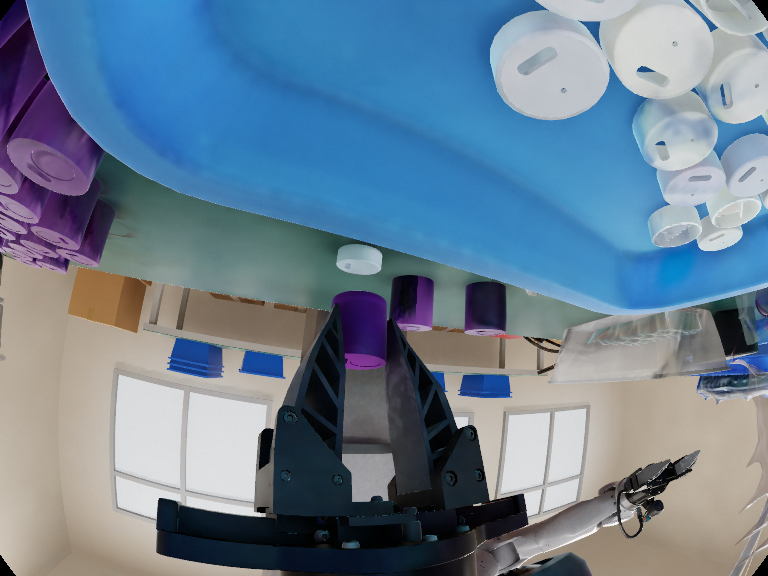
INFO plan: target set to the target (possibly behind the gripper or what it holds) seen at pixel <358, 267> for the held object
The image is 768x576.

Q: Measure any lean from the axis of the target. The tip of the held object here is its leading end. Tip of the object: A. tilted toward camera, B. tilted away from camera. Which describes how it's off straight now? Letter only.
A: B

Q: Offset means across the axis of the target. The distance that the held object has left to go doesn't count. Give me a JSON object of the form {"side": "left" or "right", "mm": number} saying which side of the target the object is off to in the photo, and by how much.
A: {"side": "right", "mm": 2.4}

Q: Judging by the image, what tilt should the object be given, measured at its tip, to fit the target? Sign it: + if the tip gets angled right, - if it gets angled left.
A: 2°

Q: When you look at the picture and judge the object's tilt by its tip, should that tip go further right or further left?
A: The tip should go further right.

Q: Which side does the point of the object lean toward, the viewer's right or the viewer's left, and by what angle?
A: The viewer's left, 2°
